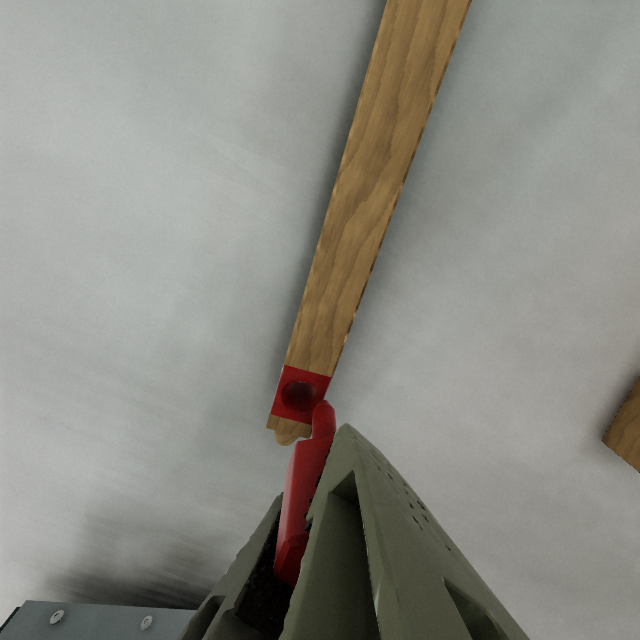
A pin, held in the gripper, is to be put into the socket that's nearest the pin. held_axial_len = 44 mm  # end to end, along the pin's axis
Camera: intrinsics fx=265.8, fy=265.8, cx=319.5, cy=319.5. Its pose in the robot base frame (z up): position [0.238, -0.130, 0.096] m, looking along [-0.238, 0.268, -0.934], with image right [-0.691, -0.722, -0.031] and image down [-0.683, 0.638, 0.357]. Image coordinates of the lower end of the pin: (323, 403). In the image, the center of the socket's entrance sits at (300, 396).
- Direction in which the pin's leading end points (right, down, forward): [0.00, -0.35, 0.94]
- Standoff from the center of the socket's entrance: 0.5 mm
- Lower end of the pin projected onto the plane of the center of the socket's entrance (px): (323, 402)
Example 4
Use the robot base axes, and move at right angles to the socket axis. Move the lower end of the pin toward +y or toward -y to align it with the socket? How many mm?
4.2 mm +y
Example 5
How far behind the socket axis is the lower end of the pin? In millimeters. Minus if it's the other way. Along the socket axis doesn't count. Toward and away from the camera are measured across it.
1.4
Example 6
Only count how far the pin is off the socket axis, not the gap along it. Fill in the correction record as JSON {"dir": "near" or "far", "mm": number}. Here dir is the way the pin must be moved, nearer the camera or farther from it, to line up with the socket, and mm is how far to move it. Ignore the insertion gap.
{"dir": "near", "mm": 1.4}
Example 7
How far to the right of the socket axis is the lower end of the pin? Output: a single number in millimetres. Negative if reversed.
7.9
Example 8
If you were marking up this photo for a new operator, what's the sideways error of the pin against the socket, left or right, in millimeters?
Right, 7.9 mm
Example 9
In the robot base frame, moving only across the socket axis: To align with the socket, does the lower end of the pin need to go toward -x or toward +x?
+x
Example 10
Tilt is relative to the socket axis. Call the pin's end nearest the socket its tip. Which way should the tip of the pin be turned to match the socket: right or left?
Right
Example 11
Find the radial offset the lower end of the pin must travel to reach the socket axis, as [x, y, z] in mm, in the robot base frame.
[6.8, 4.2, 0.0]
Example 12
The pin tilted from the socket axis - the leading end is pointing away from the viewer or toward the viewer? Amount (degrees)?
0 deg
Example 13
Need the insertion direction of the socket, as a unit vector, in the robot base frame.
[0.00, 0.00, -1.00]
